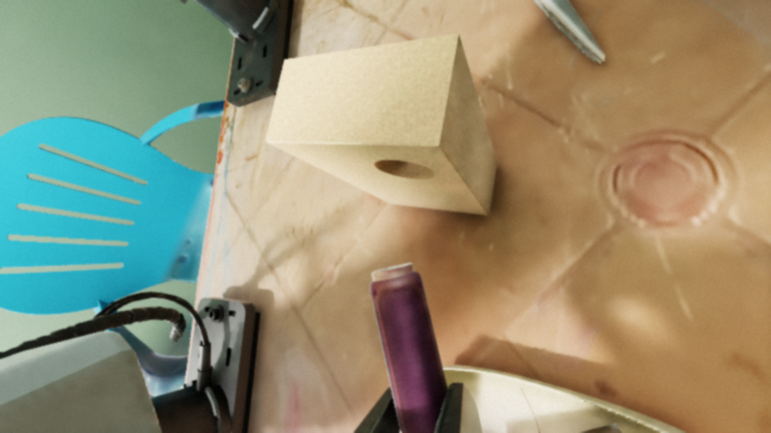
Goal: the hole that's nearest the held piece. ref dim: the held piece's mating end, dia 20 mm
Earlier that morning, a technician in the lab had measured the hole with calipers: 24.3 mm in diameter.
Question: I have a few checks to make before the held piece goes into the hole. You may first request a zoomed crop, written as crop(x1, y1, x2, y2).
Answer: crop(190, 43, 580, 433)
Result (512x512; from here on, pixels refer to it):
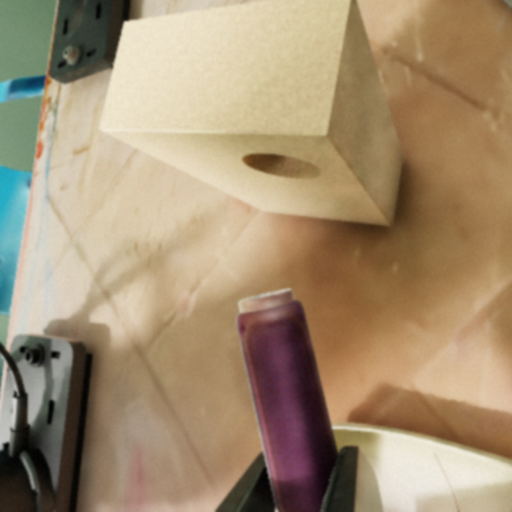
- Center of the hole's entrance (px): [281, 167]
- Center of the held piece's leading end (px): [265, 294]
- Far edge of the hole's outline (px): [280, 176]
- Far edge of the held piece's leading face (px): [265, 293]
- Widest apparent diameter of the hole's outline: 82 px
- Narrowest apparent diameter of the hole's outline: 21 px
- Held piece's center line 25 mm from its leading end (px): [285, 382]
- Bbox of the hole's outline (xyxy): [242, 153, 322, 178]
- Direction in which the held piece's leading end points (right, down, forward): [-0.22, -0.97, 0.10]
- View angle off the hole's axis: 75 degrees

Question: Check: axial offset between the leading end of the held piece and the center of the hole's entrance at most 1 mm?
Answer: No
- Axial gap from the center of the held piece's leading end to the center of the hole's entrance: 38 mm
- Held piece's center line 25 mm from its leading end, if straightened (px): [248, 382]
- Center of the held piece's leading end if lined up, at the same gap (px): [258, 293]
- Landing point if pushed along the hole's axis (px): [288, 168]

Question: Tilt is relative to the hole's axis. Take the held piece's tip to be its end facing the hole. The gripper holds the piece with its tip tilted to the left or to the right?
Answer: The tip is tilted to the left.

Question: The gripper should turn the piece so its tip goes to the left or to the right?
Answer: So the tip goes to the right.
